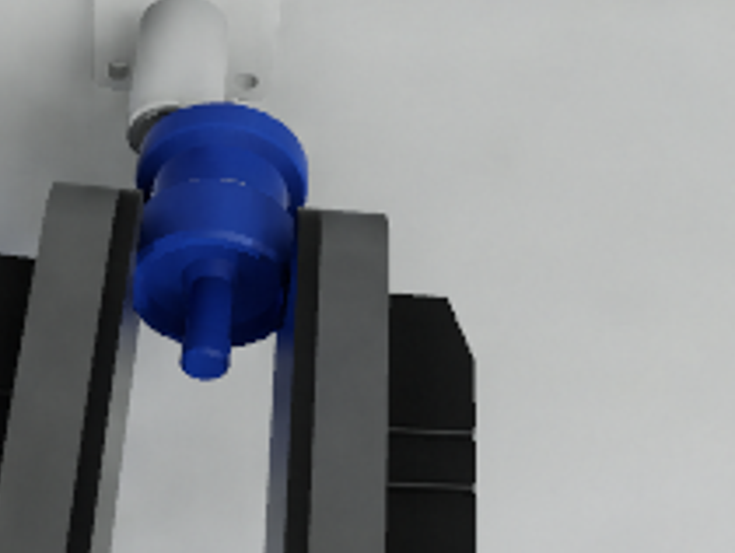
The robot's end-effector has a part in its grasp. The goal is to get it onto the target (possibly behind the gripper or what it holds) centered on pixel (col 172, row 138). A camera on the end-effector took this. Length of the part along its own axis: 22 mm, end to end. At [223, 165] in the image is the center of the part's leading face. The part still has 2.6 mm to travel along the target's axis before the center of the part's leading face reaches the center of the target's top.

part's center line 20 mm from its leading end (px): [206, 342]
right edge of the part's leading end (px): [308, 173]
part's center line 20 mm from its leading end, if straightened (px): [211, 356]
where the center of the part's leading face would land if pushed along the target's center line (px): [224, 143]
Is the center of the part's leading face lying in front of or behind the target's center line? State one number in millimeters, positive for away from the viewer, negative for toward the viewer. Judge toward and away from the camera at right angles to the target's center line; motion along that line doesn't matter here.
+0.1
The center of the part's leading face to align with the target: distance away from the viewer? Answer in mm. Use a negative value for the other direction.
-0.1
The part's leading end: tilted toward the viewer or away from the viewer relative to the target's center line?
away
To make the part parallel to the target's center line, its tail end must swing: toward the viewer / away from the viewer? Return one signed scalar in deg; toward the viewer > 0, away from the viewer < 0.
-5
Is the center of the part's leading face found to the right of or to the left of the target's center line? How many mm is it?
right, 4.4 mm
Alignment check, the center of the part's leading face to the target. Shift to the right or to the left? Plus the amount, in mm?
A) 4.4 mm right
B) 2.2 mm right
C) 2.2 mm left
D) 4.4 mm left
D
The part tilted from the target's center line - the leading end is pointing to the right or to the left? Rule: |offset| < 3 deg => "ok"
ok
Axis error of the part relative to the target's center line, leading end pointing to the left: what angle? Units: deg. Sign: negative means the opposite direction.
-1
